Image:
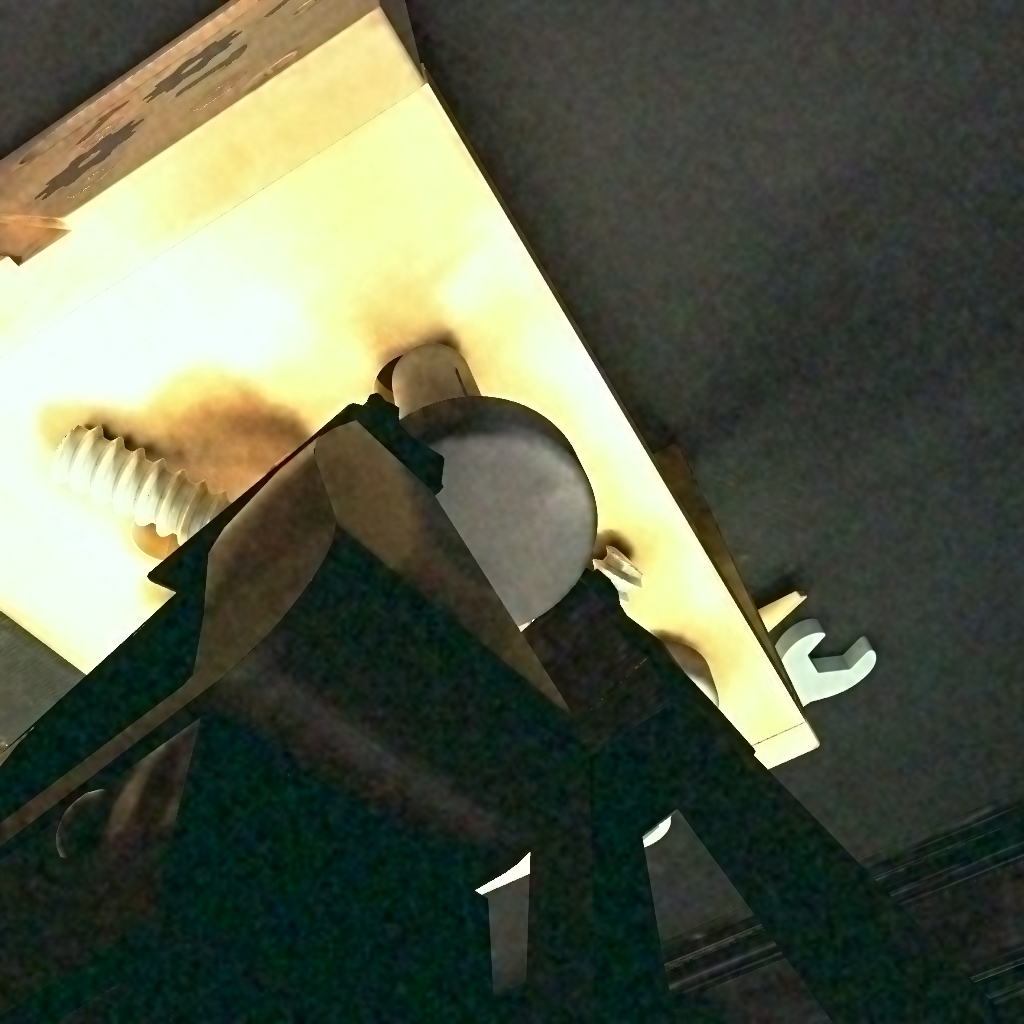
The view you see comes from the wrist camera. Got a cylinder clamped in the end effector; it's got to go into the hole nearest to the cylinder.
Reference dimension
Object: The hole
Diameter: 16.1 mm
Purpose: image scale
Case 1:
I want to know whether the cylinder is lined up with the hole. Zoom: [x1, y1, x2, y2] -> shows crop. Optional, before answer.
[190, 230, 610, 650]
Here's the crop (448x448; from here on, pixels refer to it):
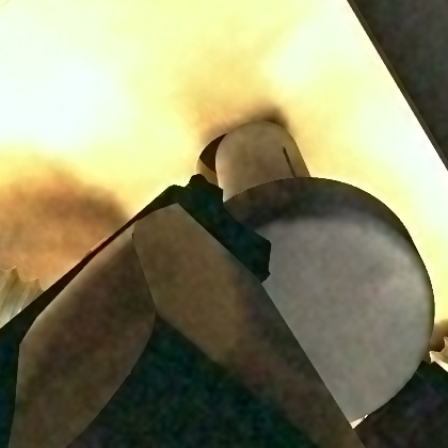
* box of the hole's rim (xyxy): [195, 130, 291, 213]
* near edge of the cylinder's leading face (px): [252, 120]
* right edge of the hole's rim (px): [291, 167]
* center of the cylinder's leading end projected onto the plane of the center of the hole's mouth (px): [256, 154]
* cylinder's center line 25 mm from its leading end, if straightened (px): [269, 246]
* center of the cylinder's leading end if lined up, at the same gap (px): [244, 178]
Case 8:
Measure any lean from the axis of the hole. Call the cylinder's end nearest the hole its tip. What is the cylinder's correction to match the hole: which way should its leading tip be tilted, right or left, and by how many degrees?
Right, 3 degrees
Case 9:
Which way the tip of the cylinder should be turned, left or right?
It should be turned to the right.
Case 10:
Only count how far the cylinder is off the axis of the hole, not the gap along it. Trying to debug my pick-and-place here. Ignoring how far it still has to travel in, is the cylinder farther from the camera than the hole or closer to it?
Closer
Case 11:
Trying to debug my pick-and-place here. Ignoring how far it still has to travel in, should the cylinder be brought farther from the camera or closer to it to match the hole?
Farther
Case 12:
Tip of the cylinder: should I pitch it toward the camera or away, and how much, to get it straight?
Toward, 8°
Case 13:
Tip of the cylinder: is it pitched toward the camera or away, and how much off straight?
Away, 8°
